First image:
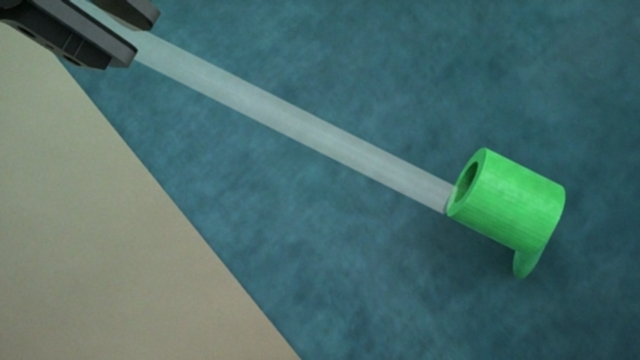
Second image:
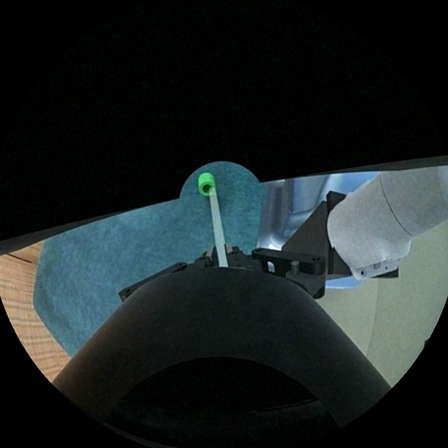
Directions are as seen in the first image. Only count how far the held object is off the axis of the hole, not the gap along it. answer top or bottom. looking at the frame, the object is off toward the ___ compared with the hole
bottom
